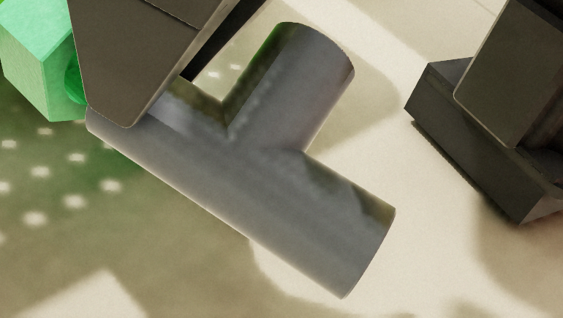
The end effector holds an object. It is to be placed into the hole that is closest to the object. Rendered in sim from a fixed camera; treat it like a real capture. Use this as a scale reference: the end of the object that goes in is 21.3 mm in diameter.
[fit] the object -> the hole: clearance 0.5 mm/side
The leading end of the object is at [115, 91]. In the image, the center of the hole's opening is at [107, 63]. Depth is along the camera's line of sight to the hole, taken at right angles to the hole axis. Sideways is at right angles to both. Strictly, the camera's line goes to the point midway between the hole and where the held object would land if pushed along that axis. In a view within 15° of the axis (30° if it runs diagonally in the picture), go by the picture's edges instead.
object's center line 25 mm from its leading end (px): [206, 149]
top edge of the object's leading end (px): [142, 53]
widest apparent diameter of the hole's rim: 100 px
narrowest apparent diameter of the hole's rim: 62 px
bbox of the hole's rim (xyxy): [64, 19, 145, 104]
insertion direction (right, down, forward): [-0.71, -0.56, 0.43]
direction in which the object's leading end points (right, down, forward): [-0.83, -0.51, 0.23]
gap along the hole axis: 4.7 mm
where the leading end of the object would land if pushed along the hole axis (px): [103, 80]

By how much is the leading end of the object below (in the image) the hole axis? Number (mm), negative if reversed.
3.5

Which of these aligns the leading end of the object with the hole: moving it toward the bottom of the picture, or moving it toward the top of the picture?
up

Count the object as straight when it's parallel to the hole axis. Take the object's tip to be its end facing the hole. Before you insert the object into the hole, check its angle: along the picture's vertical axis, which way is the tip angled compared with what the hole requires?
Down

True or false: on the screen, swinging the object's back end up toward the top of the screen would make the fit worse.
True

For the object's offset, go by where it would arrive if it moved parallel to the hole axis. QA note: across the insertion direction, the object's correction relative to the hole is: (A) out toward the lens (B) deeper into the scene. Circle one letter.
A

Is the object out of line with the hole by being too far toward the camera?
No

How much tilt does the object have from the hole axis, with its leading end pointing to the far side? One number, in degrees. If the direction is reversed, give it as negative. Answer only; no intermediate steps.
-11

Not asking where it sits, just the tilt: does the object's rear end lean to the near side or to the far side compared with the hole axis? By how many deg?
11° to the far side
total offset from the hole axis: 4.7 mm
